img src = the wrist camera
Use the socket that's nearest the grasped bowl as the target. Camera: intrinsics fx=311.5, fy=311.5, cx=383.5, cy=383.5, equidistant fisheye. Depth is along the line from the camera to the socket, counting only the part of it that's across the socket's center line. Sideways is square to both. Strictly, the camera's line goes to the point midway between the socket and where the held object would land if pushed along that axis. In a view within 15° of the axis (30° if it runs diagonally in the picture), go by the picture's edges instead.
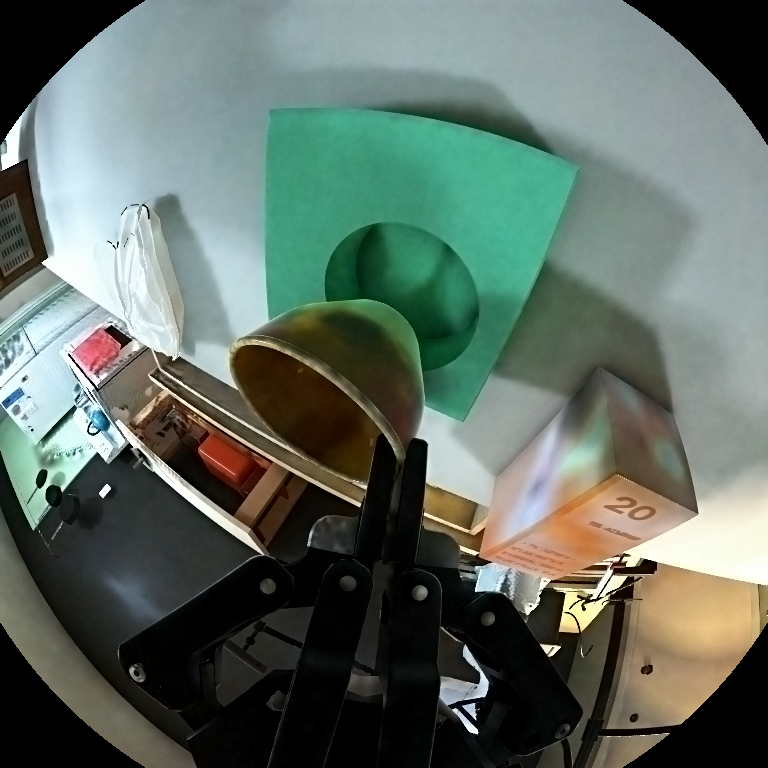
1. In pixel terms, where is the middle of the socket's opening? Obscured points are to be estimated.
(395, 304)
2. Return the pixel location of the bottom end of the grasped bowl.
(379, 335)
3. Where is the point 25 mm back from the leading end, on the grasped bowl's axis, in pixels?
(347, 374)
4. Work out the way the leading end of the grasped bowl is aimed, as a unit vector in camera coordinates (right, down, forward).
[0.48, -0.67, 0.57]
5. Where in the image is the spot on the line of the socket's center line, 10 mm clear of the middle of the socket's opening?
(385, 315)
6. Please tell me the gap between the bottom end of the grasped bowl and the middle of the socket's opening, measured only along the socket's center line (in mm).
3.2
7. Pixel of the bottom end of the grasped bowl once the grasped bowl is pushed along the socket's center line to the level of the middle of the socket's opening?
(382, 332)
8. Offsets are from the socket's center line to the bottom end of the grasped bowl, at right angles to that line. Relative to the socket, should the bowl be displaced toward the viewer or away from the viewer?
Toward the viewer
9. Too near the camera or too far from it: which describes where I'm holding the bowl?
Too far from it.
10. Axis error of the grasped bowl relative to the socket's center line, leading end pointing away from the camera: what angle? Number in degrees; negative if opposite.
-9
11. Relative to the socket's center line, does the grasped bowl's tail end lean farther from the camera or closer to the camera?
Farther
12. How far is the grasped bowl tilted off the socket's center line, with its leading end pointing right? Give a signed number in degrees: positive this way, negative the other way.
+1
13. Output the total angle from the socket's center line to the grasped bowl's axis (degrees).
9
